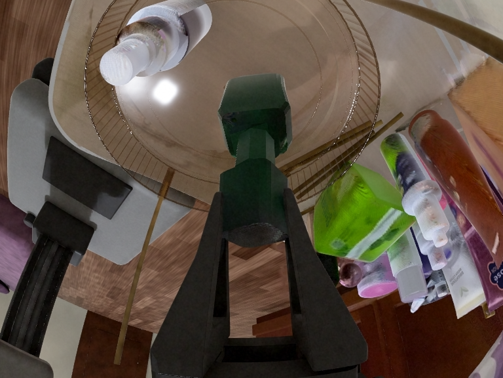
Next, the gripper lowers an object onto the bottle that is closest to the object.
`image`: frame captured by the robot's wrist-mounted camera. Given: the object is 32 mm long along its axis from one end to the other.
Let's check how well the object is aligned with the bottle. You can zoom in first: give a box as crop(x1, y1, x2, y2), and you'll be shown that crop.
crop(180, 120, 310, 250)
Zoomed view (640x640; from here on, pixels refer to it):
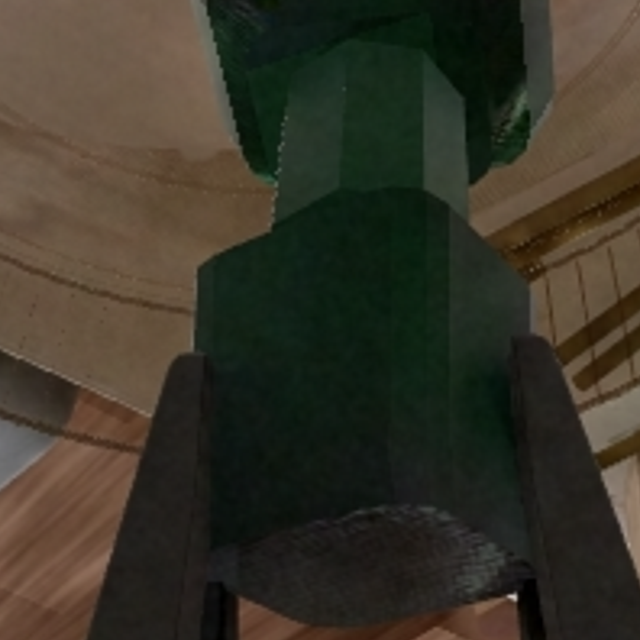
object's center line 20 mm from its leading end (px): x=366, y=460
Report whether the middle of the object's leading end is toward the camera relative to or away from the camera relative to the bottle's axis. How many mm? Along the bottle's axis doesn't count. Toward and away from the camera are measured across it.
2.9 mm toward
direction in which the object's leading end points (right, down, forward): [0.01, -0.85, 0.52]
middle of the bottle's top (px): x=365, y=269
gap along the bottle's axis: 6.5 mm
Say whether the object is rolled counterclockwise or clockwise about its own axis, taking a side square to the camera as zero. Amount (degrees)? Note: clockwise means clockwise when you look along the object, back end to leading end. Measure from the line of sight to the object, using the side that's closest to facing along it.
34° counterclockwise
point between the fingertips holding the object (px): x=362, y=361
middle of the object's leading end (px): x=367, y=291
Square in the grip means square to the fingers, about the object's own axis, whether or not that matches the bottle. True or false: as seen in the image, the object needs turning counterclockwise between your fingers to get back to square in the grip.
False
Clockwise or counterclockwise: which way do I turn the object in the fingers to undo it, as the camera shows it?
clockwise
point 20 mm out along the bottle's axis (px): x=360, y=404
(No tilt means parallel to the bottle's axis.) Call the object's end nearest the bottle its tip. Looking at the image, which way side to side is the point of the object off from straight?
Left
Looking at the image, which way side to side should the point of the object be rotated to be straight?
Right
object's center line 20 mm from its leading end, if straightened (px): x=361, y=436
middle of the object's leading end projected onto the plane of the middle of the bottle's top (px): x=368, y=250
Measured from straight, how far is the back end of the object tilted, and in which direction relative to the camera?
12°, away from the camera
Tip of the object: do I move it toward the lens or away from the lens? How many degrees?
Away from the lens, 12°
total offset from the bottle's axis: 2.9 mm
